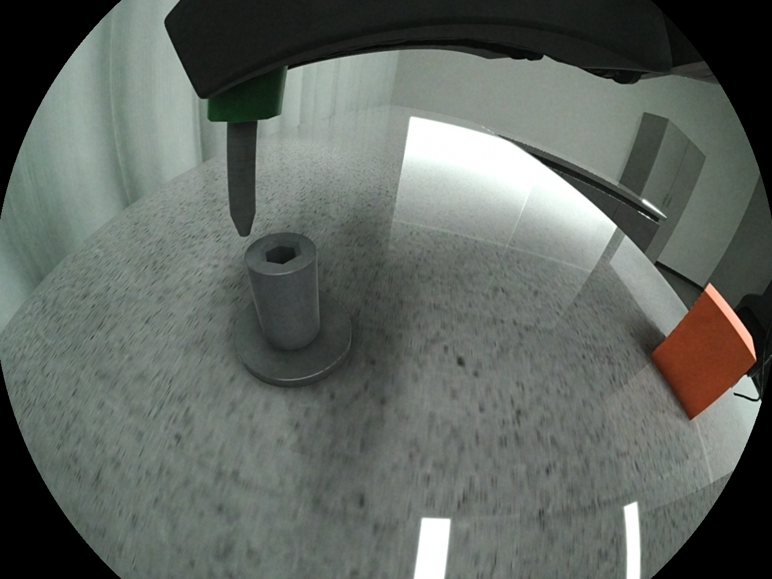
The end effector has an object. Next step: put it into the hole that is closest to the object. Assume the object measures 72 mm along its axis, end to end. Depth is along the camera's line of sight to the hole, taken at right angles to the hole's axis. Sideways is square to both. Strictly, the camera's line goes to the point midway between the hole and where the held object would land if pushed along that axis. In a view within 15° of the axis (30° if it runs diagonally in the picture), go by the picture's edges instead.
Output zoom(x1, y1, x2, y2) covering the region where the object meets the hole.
zoom(150, 120, 330, 300)
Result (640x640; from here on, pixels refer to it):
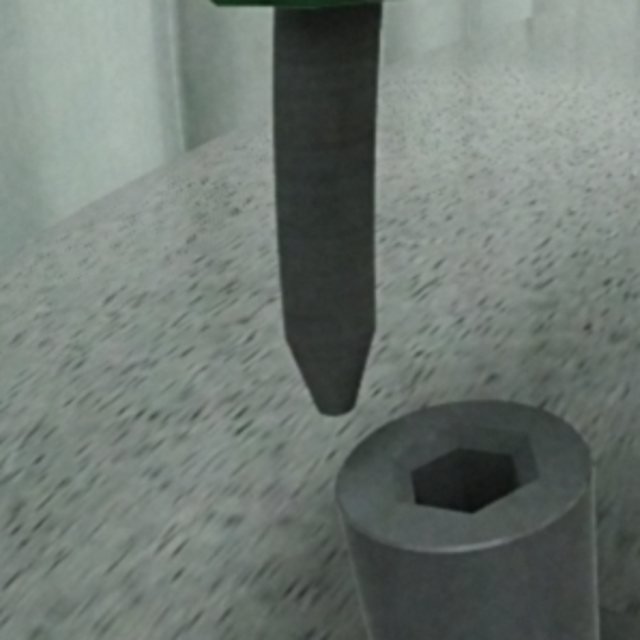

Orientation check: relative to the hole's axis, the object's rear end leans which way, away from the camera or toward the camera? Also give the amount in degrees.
toward, 4.2°

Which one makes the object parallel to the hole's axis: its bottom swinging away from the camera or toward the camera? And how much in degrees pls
toward, 4.2°

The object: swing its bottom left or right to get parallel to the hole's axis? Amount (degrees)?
right, 4.2°

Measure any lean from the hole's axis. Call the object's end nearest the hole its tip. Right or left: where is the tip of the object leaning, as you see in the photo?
left

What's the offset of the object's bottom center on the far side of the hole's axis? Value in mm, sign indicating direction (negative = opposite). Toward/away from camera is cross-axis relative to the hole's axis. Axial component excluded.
-0.3

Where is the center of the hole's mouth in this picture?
(463, 465)

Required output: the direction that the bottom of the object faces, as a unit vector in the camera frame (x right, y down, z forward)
[-0.23, 0.70, 0.67]

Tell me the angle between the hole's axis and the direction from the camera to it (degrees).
56.6°

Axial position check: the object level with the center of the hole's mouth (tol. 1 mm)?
no

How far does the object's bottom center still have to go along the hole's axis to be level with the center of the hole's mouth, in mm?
7.5 mm

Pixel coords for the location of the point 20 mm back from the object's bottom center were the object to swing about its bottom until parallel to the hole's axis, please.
(304, 155)

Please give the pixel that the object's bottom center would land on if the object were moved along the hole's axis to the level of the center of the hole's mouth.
(351, 487)
